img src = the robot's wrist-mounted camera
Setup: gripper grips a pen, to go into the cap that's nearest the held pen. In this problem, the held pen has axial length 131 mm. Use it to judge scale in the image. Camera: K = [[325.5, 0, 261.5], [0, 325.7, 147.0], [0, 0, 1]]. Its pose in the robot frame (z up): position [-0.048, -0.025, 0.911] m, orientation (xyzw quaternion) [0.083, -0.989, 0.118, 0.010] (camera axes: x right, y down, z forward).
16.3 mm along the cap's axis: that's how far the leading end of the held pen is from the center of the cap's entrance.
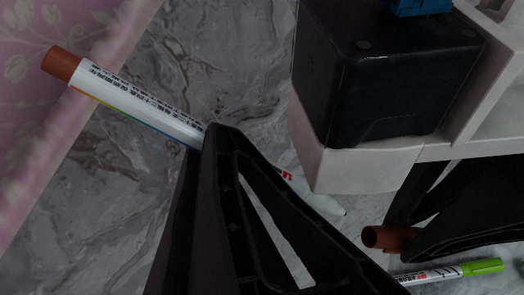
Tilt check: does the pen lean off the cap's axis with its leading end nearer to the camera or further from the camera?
Further
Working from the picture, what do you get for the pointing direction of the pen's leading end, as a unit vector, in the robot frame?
[-0.83, 0.18, -0.53]
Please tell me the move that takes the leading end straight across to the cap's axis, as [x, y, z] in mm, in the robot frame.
[-0.4, 9.9, -1.6]
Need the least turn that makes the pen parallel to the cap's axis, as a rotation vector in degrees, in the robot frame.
[-8, 6, 15]
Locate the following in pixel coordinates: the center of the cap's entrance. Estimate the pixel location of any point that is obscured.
(368, 236)
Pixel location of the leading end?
(345, 214)
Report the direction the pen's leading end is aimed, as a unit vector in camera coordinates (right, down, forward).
[0.77, 0.44, 0.47]
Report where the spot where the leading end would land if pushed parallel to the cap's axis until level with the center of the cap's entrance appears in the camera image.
(370, 216)
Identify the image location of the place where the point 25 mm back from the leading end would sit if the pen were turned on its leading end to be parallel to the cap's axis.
(302, 211)
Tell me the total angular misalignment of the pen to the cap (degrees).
18
